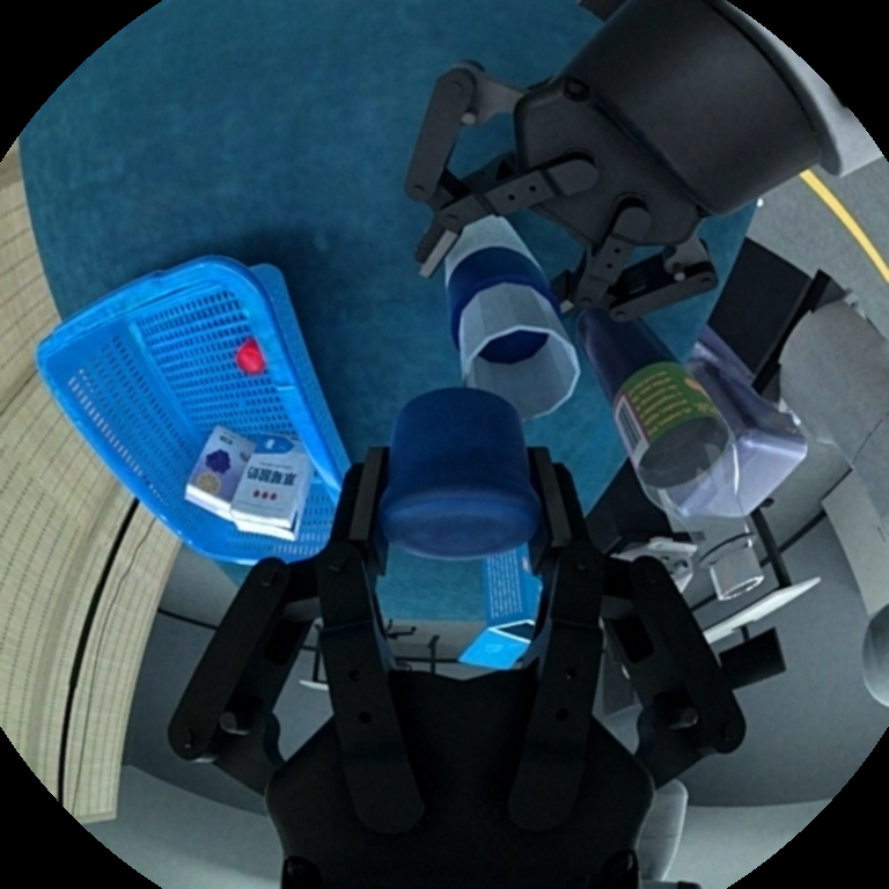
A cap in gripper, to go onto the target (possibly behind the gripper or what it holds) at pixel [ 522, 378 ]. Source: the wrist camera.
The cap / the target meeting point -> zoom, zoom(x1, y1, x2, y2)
zoom(260, 250, 580, 570)
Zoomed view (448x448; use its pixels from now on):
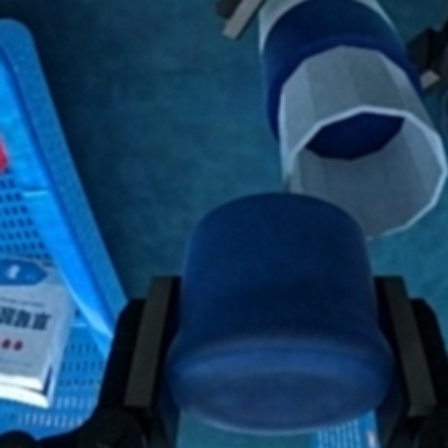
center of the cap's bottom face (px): (276, 258)
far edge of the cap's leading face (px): (289, 307)
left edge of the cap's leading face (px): (189, 268)
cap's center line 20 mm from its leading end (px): (278, 327)
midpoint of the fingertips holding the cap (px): (277, 315)
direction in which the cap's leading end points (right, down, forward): [0.00, -0.80, 0.61]
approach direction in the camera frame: [0.00, -0.73, 0.68]
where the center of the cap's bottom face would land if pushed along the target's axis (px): (276, 242)
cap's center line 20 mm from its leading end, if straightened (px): (279, 321)

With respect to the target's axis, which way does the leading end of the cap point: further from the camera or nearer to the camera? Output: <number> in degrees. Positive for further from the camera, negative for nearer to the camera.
-5.7

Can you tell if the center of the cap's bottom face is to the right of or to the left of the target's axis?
left

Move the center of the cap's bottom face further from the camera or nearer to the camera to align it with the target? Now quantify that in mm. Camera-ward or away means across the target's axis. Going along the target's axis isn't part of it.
16.0 mm nearer

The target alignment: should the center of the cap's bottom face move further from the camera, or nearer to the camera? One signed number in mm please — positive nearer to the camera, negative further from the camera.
+16.0
